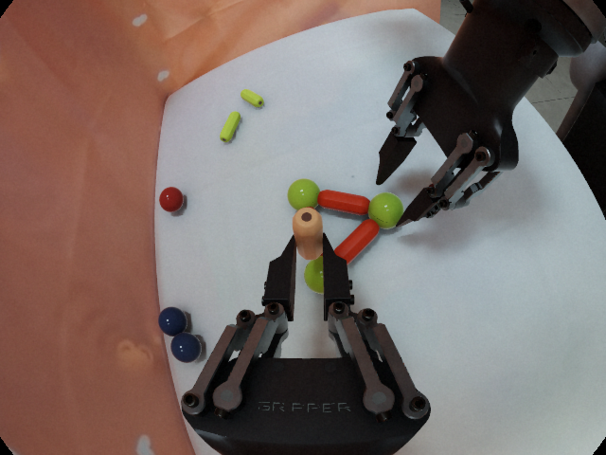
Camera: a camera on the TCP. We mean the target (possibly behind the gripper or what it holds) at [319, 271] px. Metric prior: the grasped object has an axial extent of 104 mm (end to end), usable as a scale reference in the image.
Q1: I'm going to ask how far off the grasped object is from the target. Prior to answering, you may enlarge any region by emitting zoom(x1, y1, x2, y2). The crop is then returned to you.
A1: zoom(250, 220, 350, 320)
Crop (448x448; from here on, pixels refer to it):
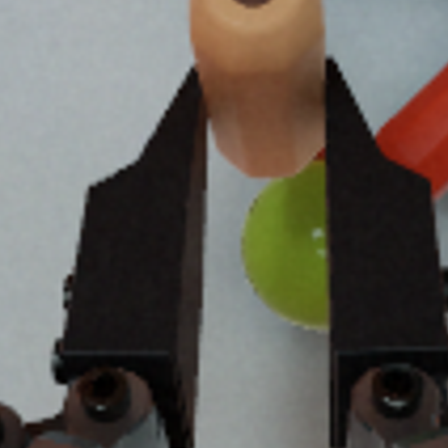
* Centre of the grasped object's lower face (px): (278, 195)
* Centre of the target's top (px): (309, 230)
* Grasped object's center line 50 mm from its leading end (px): (263, 80)
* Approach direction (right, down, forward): [0.25, 0.34, 0.91]
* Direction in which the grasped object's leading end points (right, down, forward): [0.08, 0.47, 0.88]
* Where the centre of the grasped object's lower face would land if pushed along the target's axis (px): (281, 199)

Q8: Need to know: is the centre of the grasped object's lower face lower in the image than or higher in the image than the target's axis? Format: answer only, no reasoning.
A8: Higher

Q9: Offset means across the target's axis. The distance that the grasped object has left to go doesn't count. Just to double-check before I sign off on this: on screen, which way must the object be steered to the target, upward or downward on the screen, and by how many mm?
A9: Downward, 6 mm

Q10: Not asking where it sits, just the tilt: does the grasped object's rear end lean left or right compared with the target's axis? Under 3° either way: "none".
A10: Right

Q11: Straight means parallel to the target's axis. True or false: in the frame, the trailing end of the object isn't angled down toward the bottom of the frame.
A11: True

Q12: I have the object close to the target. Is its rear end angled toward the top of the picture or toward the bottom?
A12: Top

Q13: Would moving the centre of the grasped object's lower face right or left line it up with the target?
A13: Right

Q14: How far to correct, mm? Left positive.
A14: -5 mm
